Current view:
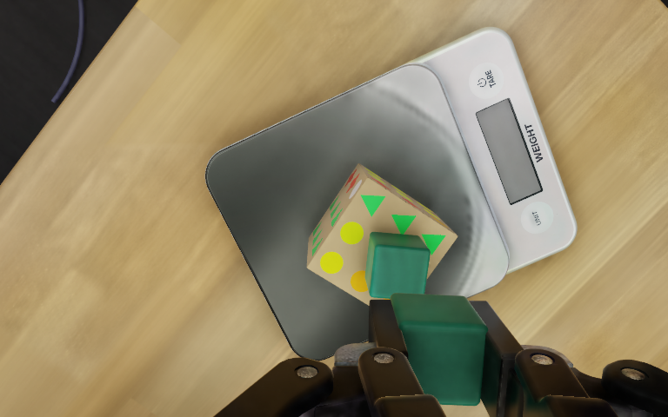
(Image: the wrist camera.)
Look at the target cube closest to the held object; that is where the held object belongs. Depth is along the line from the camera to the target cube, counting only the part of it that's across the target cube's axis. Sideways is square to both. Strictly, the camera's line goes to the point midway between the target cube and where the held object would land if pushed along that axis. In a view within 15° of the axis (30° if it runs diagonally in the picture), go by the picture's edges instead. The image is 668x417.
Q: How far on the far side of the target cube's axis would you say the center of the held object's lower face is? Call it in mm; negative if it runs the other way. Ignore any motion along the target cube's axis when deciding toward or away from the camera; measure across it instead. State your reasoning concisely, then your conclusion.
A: Leading end at (425, 328), target cube at (400, 274)
Gap along the axis ≈ 59.5 mm
Pushed straight on, it lands at (397, 269)
Its miss has a component of 5.6 px to the near side
Scale that way ≈ 2.07 px/mm
Offset = 5.6 / 2.07 = 2.7 mm
=> -2.7
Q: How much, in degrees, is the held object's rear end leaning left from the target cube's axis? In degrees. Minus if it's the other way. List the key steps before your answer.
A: Leading end at (425, 328)
20 mm back along its center line: (437, 357)
If it were straight, that would be at (439, 358)
The difference has a component of 1.0 px left
At about 3.36 px/mm, that's 1.0 / 3.36 = 0.3 mm
Its rear end leans asin(0.3 / 20) = 1° that way, so its leading end points right
=> 1
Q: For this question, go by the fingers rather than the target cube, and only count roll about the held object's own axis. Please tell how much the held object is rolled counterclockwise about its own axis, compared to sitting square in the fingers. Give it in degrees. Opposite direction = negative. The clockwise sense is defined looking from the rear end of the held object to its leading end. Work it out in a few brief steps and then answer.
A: Across its leading end, its midline runs from (387, 326) to (462, 330)
Square in the fingers, that would run from (387, 328) to (463, 328)
So it's rolled about 2° clockwise
=> -2
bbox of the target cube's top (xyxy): [369, 245, 431, 302]
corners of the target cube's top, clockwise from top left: (375, 245), (431, 250), (423, 302), (369, 298)
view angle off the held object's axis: 27 degrees
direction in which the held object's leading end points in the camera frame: [0.00, -0.19, 0.98]
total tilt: 2 degrees
